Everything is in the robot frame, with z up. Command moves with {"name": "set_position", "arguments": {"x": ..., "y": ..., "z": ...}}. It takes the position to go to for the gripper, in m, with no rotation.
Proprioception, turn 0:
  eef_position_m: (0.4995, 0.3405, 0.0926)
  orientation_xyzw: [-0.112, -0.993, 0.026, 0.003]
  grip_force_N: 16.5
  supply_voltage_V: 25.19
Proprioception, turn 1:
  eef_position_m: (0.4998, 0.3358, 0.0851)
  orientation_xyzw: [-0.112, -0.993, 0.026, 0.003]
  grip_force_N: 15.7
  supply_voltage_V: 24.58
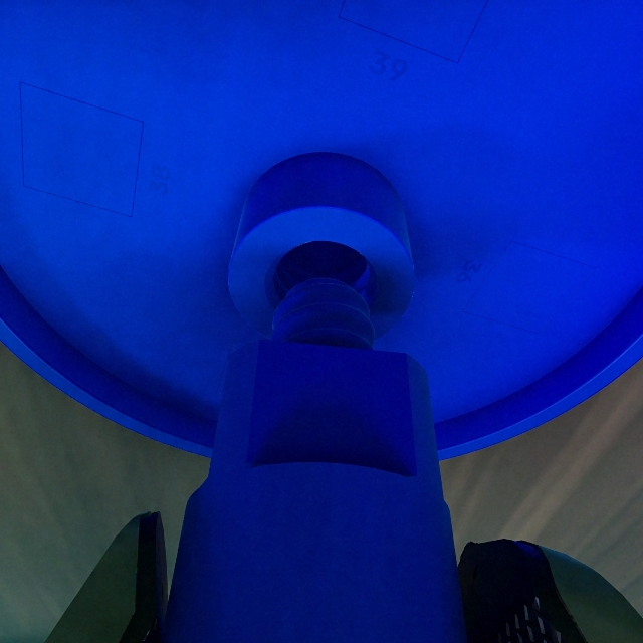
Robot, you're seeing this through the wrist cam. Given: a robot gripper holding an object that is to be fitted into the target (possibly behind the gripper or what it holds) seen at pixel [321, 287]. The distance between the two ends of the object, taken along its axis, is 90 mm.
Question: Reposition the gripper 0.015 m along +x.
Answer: {"name": "set_position", "arguments": {"x": 0.5148, "y": 0.3358, "z": 0.0851}}

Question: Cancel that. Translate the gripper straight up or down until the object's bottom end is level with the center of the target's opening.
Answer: {"name": "set_position", "arguments": {"x": 0.4998, "y": 0.3358, "z": 0.0793}}
